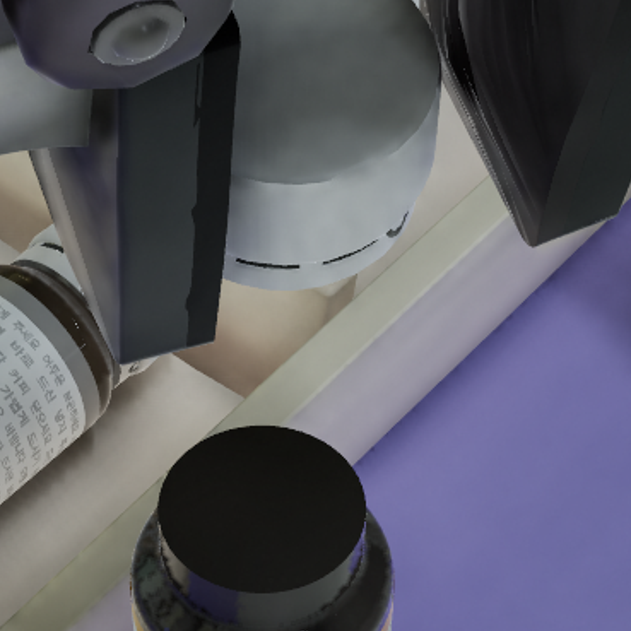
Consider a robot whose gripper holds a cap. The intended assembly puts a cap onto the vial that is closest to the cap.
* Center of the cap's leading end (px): (281, 176)
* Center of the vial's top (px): (261, 506)
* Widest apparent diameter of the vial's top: 208 px
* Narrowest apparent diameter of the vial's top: 168 px
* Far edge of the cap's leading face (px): (283, 67)
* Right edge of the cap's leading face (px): (419, 179)
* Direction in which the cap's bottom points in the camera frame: [0.02, 0.46, 0.89]
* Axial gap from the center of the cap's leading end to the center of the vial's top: 36 mm
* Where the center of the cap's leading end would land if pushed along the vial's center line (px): (277, 462)

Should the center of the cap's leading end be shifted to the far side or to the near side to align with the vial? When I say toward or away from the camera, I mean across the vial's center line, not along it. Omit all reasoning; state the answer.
Near side

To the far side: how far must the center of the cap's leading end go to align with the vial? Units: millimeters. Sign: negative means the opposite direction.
-5

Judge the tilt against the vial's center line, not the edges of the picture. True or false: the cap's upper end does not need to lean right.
true

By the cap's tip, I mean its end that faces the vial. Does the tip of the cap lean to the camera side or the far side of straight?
It leans to the far side, by 8°.
